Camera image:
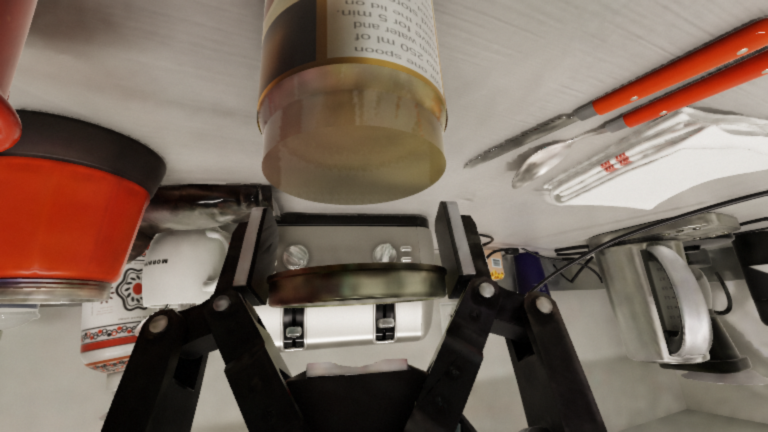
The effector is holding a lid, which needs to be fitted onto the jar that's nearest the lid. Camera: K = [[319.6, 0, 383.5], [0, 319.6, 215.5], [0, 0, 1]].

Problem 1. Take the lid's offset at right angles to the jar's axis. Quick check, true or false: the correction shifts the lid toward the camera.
True
